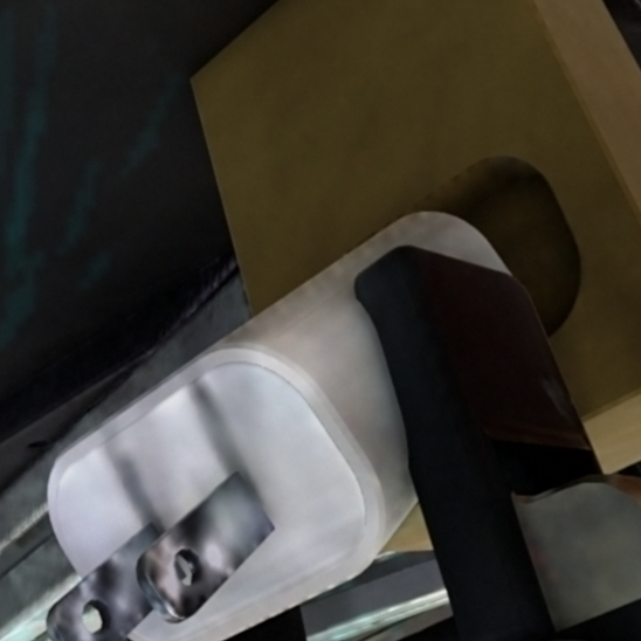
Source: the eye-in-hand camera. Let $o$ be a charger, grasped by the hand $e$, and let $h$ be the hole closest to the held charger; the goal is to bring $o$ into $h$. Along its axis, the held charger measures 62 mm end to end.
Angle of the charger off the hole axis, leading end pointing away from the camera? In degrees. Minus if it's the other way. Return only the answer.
+18
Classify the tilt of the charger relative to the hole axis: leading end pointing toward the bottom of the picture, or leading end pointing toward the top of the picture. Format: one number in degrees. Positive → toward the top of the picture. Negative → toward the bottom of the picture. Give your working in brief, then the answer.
Leading end at (392, 333)
50 mm back along its center line: (178, 527)
If it were straight, that would be at (82, 276)
The difference has a component of 216.9 px toward the bottom of the picture
At about 10.77 px/mm, that's 216.9 / 10.77 = 20.1 mm
Its rear end leans asin(20.1 / 50) = 24° that way, so its leading end points toward the top of the picture
Answer: +24
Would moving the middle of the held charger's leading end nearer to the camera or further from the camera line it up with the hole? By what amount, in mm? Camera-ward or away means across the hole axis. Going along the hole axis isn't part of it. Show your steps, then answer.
Leading end at (392, 333), hole at (441, 288)
Gap along the axis ≈ 11.7 mm
Pushed straight in, it lands at (444, 342)
Its miss has a component of 13.5 px nearer to the camera
Scale that way ≈ 5.79 px/mm
Offset = 13.5 / 5.79 = 2.3 mm
Answer: 2.3 mm further
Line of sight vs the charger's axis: 32°
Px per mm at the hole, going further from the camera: 5.7
